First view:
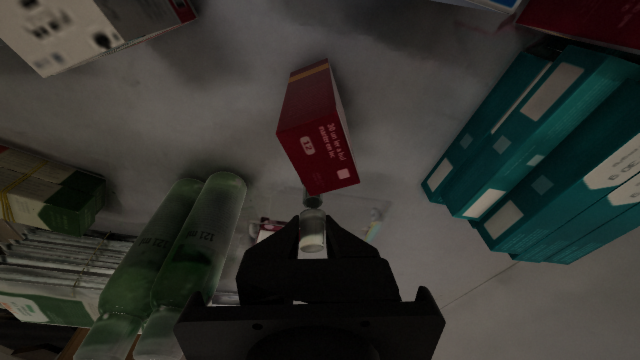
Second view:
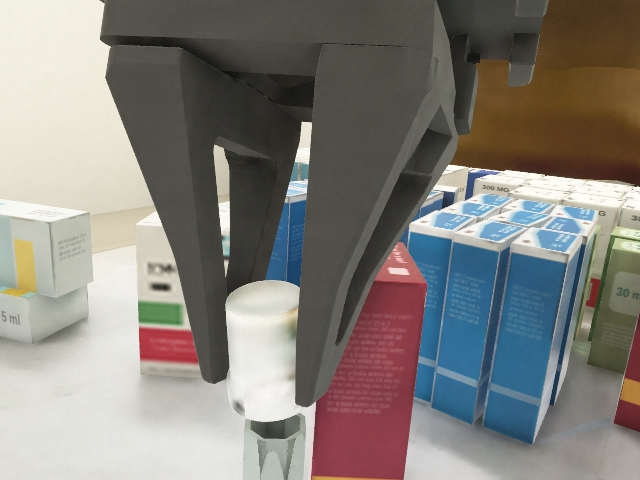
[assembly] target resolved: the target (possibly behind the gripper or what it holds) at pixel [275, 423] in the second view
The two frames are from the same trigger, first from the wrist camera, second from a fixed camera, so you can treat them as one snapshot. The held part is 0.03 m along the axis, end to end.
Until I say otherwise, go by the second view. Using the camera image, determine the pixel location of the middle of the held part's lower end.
[272, 394]
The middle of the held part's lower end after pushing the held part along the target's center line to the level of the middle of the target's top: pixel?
[271, 428]
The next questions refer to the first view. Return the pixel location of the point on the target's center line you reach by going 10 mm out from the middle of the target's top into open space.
[312, 211]
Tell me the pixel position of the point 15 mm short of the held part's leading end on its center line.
[312, 231]
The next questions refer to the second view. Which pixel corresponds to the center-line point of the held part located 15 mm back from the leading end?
[269, 347]
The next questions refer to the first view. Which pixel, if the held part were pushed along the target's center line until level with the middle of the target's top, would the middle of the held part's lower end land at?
[312, 204]
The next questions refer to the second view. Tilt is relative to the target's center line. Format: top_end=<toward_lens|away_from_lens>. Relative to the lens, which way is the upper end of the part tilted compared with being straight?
top_end=toward_lens
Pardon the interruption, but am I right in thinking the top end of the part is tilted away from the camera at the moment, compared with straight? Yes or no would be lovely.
No
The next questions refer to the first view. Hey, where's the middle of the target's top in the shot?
[312, 202]
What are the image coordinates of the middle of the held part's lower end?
[312, 214]
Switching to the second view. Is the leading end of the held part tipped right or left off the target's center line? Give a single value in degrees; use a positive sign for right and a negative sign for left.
+5.2
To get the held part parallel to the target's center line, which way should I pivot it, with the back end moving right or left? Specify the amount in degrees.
5.2° right
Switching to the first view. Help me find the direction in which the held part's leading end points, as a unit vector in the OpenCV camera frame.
[-0.01, -0.79, 0.61]
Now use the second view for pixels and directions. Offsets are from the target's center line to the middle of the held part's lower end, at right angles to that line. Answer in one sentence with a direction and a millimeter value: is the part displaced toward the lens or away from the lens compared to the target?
It is displaced 2.6 mm toward the lens.
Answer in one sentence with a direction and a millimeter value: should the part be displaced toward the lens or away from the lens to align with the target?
It should be displaced 2.6 mm away from the lens.
